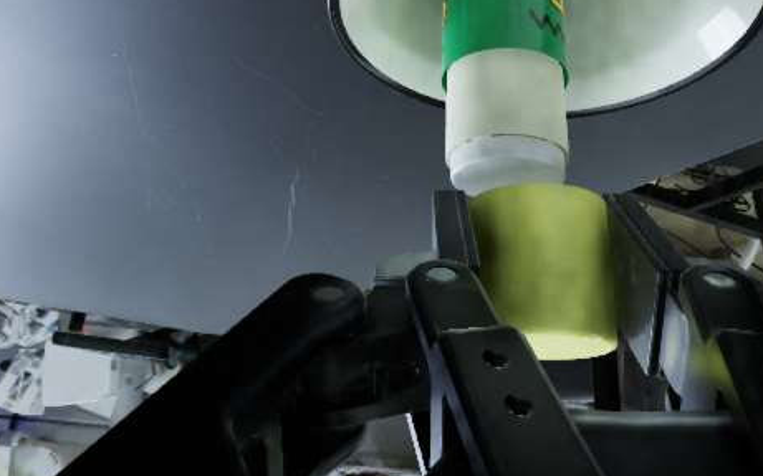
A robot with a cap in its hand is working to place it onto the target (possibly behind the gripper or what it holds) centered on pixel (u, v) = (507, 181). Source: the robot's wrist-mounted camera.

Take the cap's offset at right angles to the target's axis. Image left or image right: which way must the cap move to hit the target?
Image left
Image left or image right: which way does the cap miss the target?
Image right
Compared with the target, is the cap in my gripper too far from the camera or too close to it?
It's too far from the camera.
